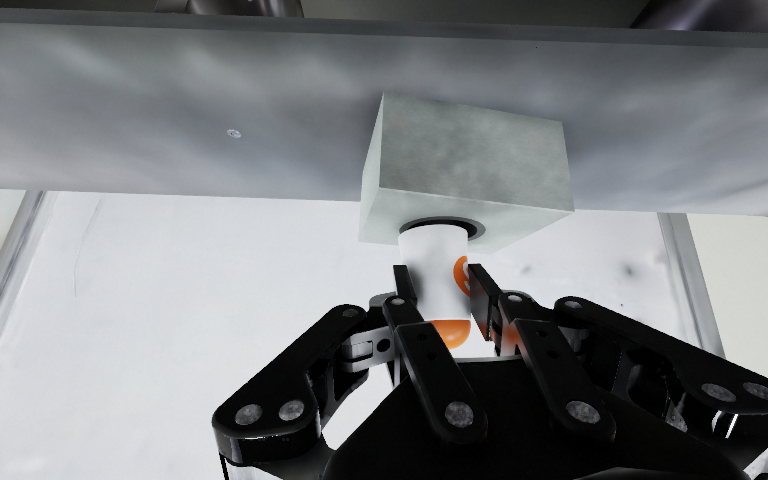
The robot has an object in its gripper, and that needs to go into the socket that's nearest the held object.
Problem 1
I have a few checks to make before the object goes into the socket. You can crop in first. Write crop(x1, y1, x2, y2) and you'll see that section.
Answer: crop(350, 190, 570, 410)
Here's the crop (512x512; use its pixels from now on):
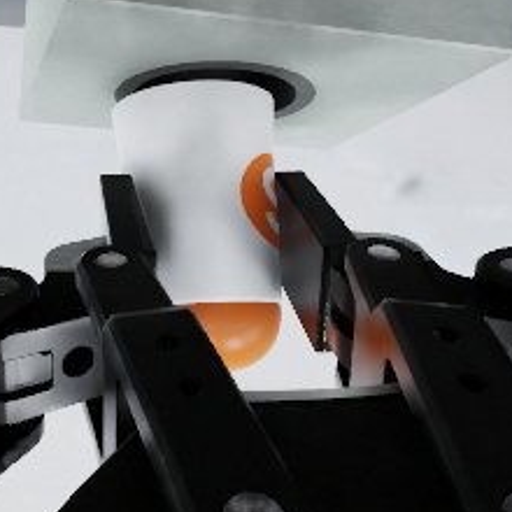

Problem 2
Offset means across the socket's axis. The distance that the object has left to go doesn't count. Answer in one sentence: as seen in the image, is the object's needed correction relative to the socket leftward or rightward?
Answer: Its needed correction is rightward.

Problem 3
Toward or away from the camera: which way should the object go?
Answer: Away from the camera

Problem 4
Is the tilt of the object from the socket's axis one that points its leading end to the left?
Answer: yes
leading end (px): (191, 109)
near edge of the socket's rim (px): (214, 68)
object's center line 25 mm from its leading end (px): (200, 217)
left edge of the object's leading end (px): (112, 115)
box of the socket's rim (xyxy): [132, 68, 296, 121]
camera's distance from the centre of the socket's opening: 18.0 cm
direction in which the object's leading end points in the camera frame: [-0.03, -0.95, 0.32]
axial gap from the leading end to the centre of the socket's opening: 3.8 mm
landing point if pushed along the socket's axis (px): (191, 93)
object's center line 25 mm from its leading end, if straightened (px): (191, 217)
